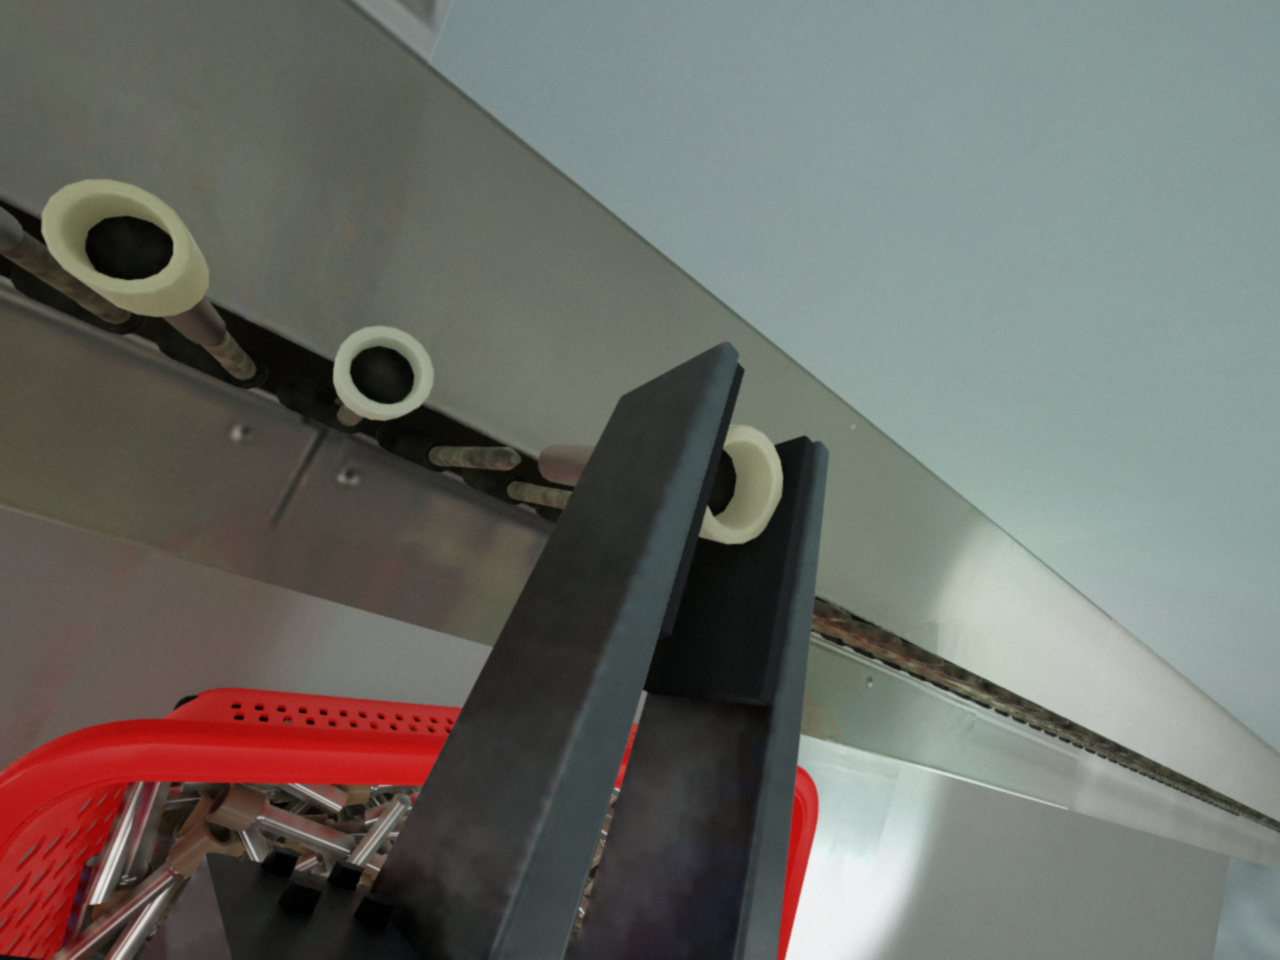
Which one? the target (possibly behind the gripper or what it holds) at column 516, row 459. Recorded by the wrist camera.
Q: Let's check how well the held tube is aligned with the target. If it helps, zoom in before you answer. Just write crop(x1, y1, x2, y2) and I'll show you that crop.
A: crop(470, 400, 600, 530)
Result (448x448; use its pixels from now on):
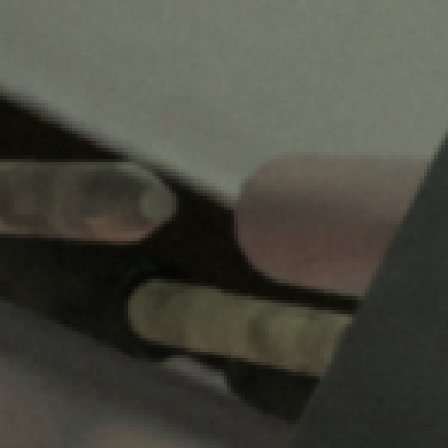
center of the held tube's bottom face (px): (296, 218)
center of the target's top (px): (158, 203)
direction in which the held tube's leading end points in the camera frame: [-0.52, -0.07, 0.85]
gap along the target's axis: 28.9 mm
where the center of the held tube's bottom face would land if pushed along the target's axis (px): (192, 212)
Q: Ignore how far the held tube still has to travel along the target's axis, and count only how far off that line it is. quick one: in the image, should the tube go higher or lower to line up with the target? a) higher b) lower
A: a
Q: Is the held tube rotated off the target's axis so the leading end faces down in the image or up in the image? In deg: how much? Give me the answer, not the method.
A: up, 1°
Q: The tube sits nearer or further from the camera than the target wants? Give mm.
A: Further, 3.7 mm.
